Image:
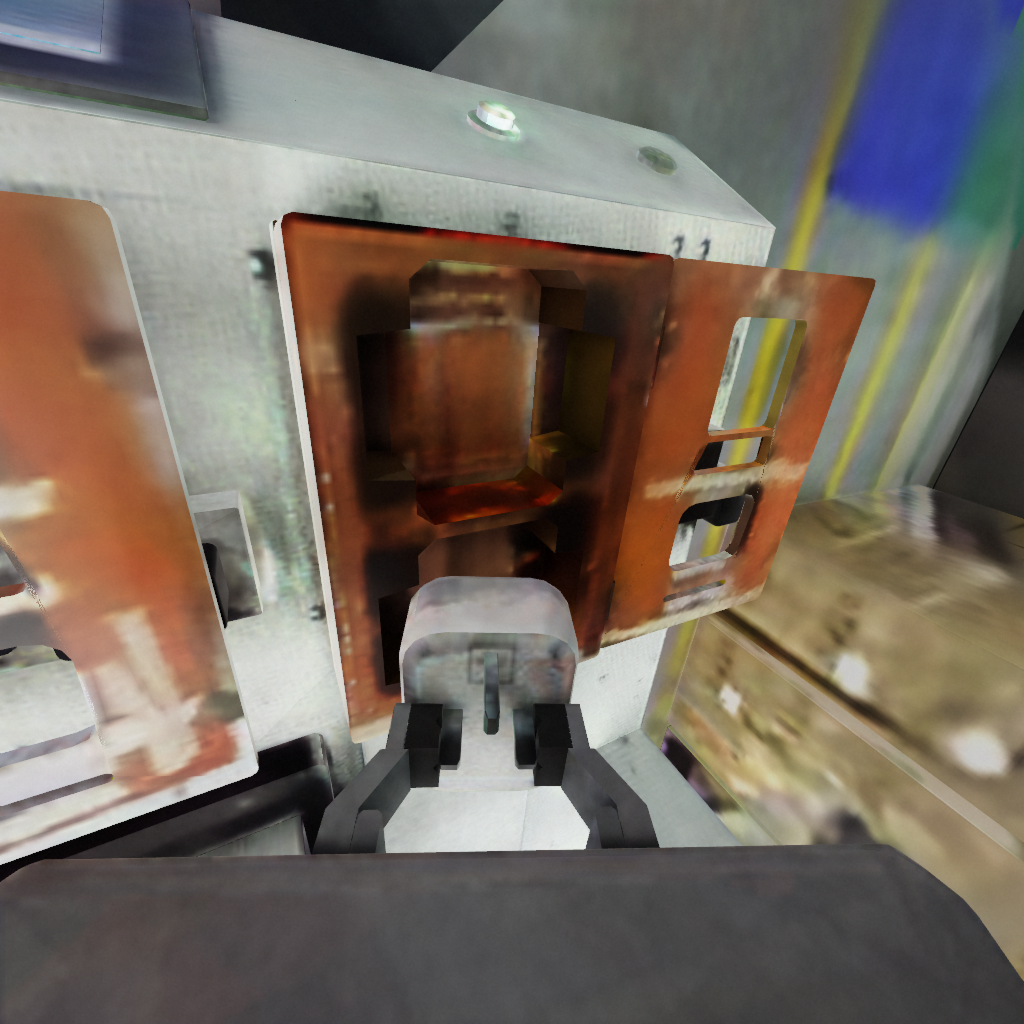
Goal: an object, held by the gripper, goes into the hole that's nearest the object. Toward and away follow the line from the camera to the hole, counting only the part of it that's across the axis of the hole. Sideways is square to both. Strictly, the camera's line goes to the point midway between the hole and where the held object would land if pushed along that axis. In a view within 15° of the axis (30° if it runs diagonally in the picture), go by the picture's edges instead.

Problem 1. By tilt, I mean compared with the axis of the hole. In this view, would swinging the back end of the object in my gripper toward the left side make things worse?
Yes
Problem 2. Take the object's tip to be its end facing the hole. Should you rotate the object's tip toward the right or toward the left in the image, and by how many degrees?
Toward the left, 22°
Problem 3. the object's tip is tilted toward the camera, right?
no
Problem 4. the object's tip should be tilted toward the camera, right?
yes
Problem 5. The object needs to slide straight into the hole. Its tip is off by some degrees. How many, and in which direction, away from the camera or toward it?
11 degrees, away from the camera.
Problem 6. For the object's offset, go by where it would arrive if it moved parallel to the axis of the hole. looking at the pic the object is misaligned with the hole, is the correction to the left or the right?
to the right
